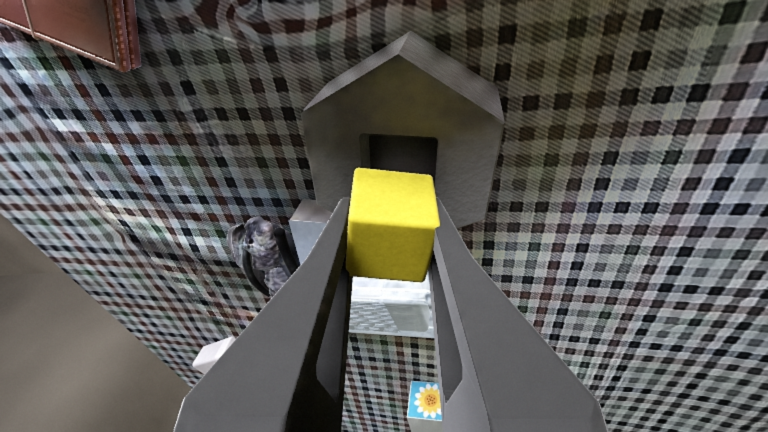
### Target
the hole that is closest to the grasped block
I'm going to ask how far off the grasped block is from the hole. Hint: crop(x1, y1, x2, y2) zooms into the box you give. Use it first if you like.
crop(300, 50, 500, 250)
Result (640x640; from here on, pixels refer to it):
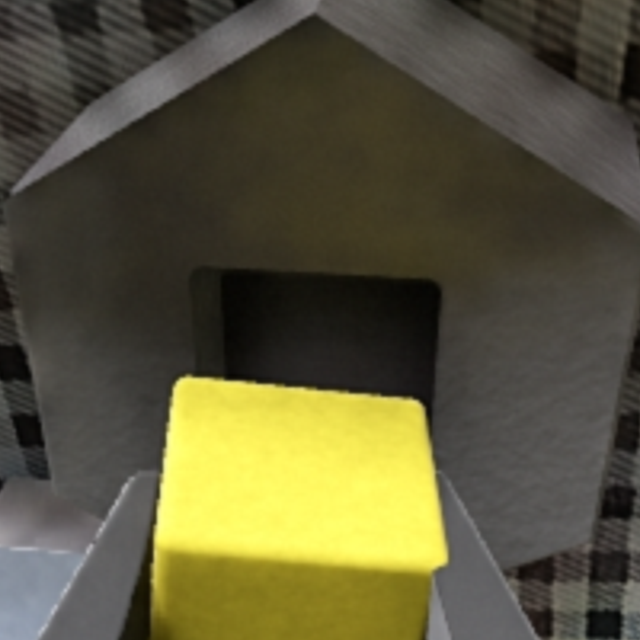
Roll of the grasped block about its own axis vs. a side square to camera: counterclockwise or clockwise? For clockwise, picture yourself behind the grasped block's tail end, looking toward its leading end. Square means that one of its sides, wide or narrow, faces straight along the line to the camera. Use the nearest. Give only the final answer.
clockwise
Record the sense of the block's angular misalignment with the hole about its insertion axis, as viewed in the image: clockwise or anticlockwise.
clockwise
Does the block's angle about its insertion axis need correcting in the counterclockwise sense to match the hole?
Yes.
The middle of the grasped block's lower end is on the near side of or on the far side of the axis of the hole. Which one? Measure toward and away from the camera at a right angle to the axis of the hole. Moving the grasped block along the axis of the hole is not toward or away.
far side
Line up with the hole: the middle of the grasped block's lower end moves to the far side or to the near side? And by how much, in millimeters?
near side, 2.2 mm
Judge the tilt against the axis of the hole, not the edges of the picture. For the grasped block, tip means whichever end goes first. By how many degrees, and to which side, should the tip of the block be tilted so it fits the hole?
9° to the right
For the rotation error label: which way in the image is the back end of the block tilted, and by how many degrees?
Right, 9°
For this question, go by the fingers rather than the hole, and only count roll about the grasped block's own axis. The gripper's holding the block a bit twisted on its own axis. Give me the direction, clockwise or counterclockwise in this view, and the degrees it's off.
Clockwise, 8°
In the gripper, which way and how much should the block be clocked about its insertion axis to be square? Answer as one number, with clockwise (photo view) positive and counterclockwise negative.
-8°
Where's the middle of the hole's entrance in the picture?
(313, 383)
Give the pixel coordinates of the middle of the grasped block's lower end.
(287, 480)
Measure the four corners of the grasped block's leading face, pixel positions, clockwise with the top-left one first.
(175, 369), (426, 395), (383, 575), (163, 554)
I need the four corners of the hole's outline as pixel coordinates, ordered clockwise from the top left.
(187, 265), (442, 279), (426, 489), (203, 470)
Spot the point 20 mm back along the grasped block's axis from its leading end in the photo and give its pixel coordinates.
(285, 602)
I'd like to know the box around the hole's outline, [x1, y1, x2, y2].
[187, 265, 442, 489]
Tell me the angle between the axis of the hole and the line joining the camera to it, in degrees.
32°
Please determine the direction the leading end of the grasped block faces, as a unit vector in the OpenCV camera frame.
[0.02, -0.66, 0.75]
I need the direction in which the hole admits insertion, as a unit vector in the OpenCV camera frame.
[0.18, -0.62, 0.77]
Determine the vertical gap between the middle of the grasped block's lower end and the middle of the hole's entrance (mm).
18.3 mm
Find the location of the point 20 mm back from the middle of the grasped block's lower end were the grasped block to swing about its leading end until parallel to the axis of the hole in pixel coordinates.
(255, 593)
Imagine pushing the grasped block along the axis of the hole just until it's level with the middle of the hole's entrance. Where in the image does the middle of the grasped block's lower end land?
(310, 397)
